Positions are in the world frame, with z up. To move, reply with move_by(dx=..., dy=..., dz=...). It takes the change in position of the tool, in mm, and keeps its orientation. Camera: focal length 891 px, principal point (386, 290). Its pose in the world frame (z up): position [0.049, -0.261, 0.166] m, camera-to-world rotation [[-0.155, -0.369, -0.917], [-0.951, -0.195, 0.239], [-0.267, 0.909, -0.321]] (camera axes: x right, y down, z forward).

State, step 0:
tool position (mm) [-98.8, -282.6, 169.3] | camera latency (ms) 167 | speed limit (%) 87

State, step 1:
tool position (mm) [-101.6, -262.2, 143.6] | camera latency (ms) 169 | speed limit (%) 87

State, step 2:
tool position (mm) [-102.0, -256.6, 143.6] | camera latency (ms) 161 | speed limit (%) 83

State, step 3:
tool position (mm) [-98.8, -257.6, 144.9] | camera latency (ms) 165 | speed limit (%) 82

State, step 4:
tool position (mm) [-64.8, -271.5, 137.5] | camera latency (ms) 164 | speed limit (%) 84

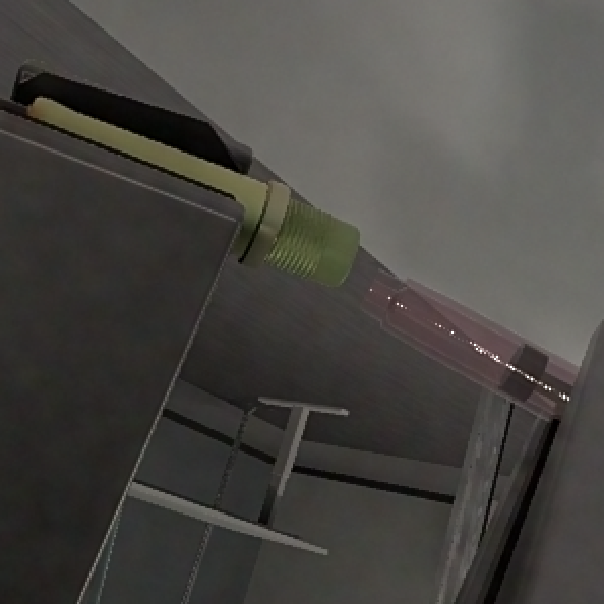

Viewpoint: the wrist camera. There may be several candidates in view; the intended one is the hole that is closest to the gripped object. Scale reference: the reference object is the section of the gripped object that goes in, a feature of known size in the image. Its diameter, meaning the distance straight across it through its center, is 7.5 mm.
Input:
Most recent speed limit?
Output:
84%

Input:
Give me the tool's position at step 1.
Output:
[-101.6, -262.2, 143.6]
